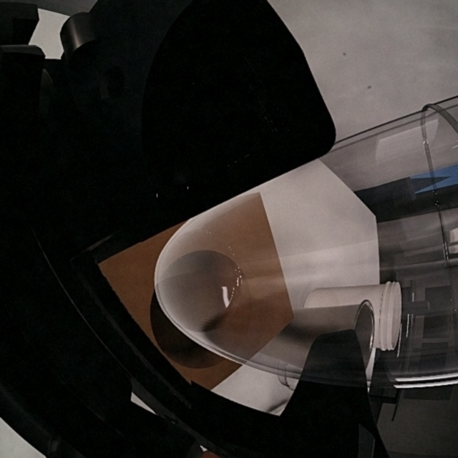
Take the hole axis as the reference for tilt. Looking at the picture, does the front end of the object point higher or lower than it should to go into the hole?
lower
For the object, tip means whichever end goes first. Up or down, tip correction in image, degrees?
Up 4°
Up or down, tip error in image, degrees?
Down 4°
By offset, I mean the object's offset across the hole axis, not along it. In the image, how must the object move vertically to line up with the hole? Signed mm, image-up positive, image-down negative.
-18.8 mm
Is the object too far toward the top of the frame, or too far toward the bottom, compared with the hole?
Too far toward the top
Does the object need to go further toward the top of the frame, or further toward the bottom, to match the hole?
Further toward the bottom
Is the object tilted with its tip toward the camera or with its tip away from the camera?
It's tilted 2° with its tip toward the camera.
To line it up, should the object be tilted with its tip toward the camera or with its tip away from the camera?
Tilt it 2° with its tip away from the camera.
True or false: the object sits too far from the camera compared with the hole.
False
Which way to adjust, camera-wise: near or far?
Far.
